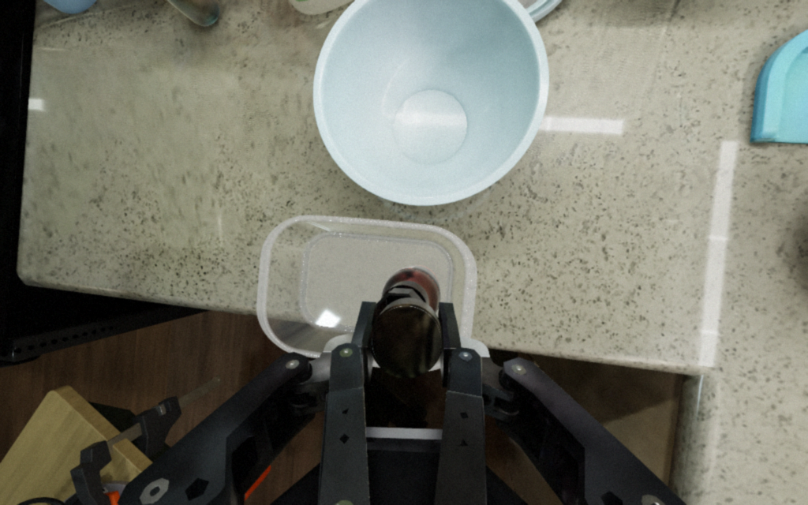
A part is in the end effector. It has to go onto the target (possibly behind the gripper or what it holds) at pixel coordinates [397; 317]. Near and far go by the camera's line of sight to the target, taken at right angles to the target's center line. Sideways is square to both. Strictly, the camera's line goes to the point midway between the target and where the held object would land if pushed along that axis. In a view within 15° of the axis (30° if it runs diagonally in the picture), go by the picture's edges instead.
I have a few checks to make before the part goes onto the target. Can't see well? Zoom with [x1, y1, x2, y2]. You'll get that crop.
[350, 250, 490, 390]
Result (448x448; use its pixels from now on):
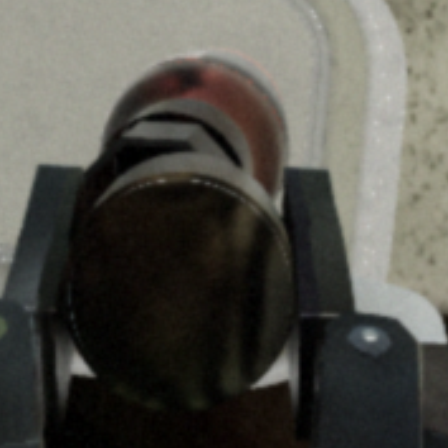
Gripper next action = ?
Tilt the part's tail end 3 degrees left and 4 degrees to the far side, pivoting on its leading end. Move the part 0.81 cm left and 0.19 cm to the near side. Then slide it straight on.
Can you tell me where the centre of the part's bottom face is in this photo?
[185, 255]
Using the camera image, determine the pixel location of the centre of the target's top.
[151, 217]
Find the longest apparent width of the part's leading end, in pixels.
209
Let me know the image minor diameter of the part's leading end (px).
203
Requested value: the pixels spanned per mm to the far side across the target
5.8
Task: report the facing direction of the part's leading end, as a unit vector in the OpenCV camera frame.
[0.04, 0.03, 1.00]
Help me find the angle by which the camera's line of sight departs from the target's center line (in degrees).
15
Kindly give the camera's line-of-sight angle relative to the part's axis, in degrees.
12
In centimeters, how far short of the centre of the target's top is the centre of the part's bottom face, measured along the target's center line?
Can't tell exactly from nearly end-on: roughly 0.00 to 1.50 cm. A look from the side would settle it.
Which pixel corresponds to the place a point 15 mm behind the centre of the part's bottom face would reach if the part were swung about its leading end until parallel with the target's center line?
[174, 281]
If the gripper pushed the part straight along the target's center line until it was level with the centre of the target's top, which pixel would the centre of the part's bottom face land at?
[187, 250]
